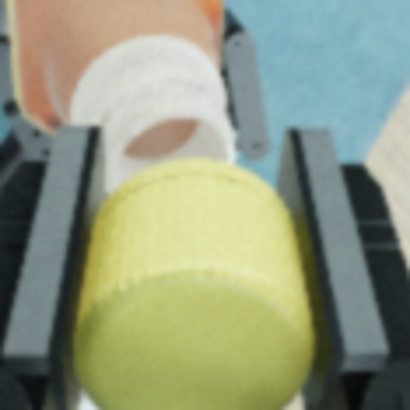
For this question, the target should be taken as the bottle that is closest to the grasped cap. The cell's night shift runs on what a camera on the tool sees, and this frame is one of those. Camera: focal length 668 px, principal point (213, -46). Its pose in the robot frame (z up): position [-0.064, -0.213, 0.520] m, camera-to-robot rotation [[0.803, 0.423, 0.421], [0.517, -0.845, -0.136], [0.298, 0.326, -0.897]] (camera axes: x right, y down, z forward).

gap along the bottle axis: 23.3 mm
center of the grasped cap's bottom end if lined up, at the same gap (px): (209, 258)
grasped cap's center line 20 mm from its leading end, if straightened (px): (235, 351)
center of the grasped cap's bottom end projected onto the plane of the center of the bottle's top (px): (158, 150)
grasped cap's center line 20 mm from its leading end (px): (194, 356)

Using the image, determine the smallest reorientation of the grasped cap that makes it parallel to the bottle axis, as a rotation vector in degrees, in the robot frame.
[-8, 13, 0]

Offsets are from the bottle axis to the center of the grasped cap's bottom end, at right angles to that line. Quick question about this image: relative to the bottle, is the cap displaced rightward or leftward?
It's displaced leftward.

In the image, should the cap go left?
No

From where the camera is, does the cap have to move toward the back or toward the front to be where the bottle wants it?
back

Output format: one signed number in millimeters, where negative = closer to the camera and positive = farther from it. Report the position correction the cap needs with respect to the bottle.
5.0

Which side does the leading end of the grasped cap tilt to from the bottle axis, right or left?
right

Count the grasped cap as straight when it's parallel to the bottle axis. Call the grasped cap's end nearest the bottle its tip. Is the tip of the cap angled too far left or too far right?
Too far right
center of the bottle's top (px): (173, 167)
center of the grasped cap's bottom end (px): (192, 239)

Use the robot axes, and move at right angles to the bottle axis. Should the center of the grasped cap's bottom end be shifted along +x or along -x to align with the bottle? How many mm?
+x, 4.6 mm
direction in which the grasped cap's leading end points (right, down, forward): [-0.04, -0.33, 0.94]

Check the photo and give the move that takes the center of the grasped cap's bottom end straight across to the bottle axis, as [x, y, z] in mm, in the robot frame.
[4.6, -2.3, 0.0]
